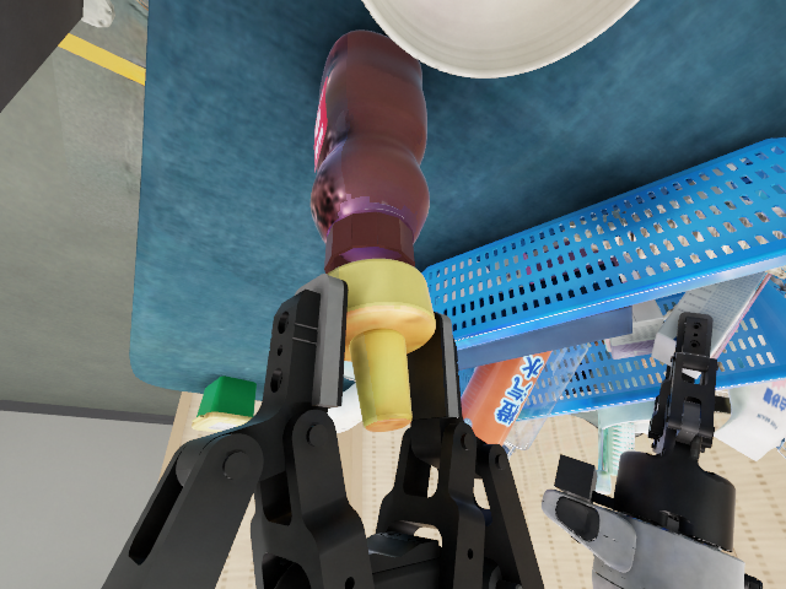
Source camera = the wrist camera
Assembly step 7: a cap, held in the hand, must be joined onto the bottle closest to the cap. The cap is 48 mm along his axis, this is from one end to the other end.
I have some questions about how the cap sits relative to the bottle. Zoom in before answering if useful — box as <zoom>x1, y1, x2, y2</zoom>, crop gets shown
<zoom>220, 140, 550, 470</zoom>
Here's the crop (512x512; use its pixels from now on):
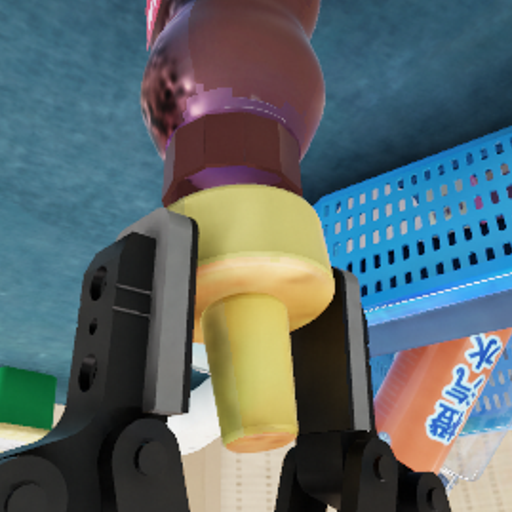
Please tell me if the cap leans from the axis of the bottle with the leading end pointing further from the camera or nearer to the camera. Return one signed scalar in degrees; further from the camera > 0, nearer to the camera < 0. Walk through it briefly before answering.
If it were straight, the cap would be seen about 58° from end-on
It's seen about 57° from end-on
Its tail end leans 58 - 57 = 1° nearer to the camera, so its leading end points further from the camera
Final answer: 1
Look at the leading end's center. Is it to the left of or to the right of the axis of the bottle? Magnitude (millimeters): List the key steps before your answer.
Leading end at (233, 235), bottle at (233, 206)
Gap along the axis ≈ 11.2 mm
Pushed straight on, it lands at (233, 196)
Its miss has a component of 0.5 px to the left
Scale that way ≈ 4.07 px/mm
Offset = 0.5 / 4.07 = 0.1 mm
Final answer: Left, 0.1 mm
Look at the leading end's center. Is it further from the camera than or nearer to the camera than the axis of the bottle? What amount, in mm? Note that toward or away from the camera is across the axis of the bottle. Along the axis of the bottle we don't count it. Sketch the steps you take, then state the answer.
Leading end at (233, 235), bottle at (233, 206)
Gap along the axis ≈ 11.2 mm
Pushed straight on, it lands at (233, 196)
Its miss has a component of 10.2 px nearer to the camera
Scale that way ≈ 2.38 px/mm
Offset = 10.2 / 2.38 = 4.3 mm
Final answer: Nearer, 4.3 mm
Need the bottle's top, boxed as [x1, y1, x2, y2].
[163, 161, 303, 243]
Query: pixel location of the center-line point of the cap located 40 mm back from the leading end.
(255, 403)
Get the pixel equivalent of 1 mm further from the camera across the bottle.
2.3
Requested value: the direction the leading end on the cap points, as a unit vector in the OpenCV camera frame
[-0.14, -0.84, 0.53]
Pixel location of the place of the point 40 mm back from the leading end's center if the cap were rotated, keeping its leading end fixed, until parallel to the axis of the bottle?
(233, 406)
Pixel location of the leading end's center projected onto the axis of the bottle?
(233, 244)
